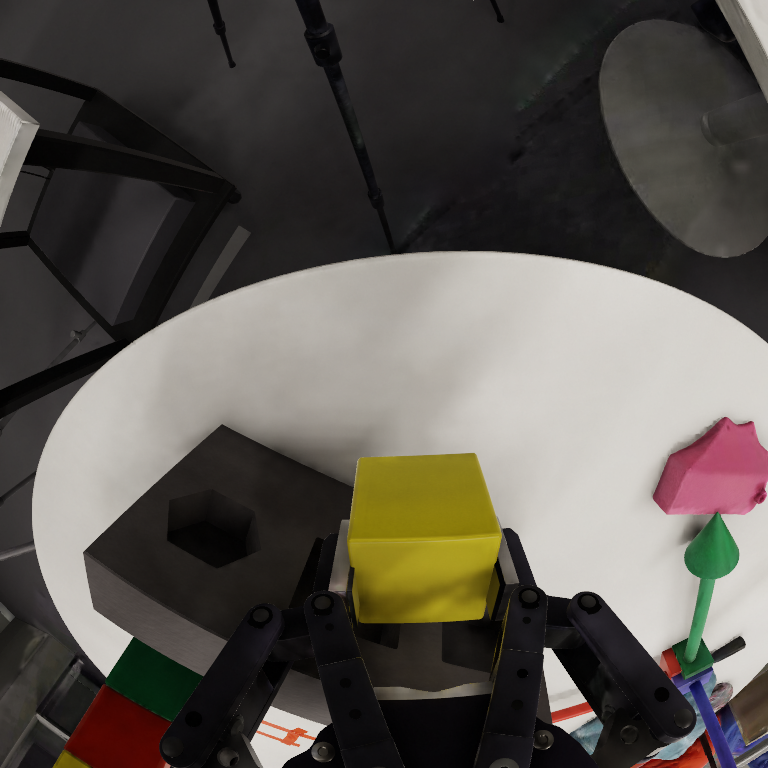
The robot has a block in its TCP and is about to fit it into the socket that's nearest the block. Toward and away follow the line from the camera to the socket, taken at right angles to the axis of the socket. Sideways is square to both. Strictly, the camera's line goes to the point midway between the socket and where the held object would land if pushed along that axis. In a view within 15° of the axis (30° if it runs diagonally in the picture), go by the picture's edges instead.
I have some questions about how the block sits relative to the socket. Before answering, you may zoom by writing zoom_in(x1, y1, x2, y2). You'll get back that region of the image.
zoom_in(230, 368, 630, 768)
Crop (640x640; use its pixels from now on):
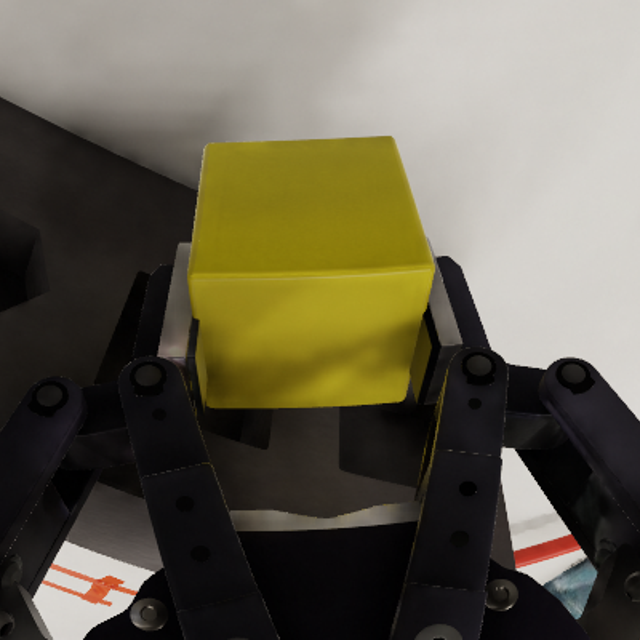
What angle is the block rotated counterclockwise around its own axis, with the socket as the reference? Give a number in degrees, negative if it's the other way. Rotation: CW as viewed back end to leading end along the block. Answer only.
6
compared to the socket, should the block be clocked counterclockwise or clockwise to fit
clockwise
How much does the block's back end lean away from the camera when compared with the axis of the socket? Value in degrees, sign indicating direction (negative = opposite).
-13
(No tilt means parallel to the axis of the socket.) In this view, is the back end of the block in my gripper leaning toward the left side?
Yes
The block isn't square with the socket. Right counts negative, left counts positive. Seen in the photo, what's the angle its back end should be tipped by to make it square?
-22°
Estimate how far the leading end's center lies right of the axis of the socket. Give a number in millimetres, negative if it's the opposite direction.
21.2
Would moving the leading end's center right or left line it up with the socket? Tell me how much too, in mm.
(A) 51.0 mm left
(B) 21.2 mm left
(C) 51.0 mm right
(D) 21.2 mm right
B
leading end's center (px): [302, 336]
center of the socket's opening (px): [197, 355]
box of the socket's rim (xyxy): [91, 268, 282, 451]
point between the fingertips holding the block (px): [303, 259]
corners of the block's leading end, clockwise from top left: [216, 275], [379, 270], [405, 404], [205, 411]
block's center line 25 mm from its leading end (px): [304, 274]
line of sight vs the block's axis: 39°
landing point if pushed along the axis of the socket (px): [262, 386]
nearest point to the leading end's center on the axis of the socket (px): [231, 302]
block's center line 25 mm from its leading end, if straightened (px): [346, 277]
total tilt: 26°
